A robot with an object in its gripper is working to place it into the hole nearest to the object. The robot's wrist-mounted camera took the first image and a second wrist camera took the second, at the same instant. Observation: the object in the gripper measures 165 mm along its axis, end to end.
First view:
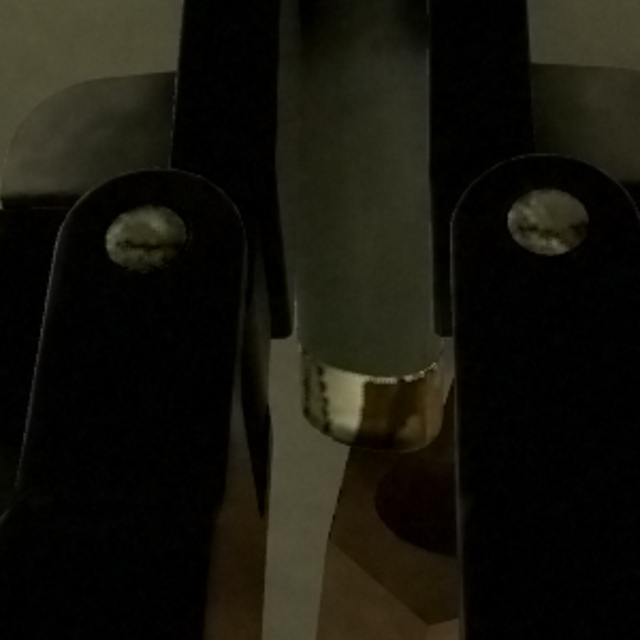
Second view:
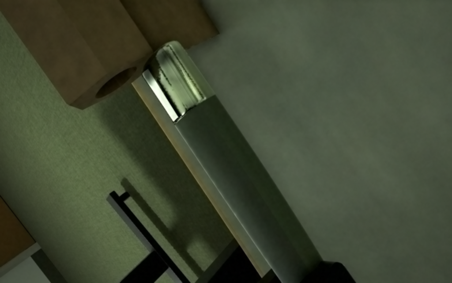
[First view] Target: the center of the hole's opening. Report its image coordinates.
(451, 508)

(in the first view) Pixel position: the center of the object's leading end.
(371, 417)

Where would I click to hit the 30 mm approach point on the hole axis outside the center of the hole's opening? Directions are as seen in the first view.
(483, 350)

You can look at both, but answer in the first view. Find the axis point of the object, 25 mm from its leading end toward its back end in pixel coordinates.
(368, 291)

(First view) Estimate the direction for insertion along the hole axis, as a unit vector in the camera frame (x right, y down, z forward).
[-0.05, 0.70, 0.71]

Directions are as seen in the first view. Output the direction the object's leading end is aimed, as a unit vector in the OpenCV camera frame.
[0.03, 0.67, 0.74]

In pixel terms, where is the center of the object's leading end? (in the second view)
(157, 56)

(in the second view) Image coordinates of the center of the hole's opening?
(115, 83)

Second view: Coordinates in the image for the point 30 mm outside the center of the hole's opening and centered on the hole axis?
(179, 174)

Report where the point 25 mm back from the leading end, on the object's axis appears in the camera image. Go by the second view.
(211, 136)

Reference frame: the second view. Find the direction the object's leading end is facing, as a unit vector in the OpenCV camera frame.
[-0.56, -0.83, -0.01]

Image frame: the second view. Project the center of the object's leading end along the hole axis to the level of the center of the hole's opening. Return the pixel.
(155, 53)

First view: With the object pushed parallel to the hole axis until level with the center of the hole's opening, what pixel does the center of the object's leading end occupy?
(370, 421)

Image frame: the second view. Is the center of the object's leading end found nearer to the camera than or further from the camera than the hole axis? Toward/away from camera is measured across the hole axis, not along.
Nearer

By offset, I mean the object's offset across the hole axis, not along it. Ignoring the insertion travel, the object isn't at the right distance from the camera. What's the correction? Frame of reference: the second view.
Move it farther from the camera.

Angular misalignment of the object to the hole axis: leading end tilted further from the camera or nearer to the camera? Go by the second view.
Further

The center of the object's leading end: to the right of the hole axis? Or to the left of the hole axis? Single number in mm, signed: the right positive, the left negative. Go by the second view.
13.0

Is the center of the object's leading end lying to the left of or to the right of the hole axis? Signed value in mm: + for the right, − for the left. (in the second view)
13.0

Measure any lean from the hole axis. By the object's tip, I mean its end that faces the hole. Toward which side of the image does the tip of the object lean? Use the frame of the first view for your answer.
Right

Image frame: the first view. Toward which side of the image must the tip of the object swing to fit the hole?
Left
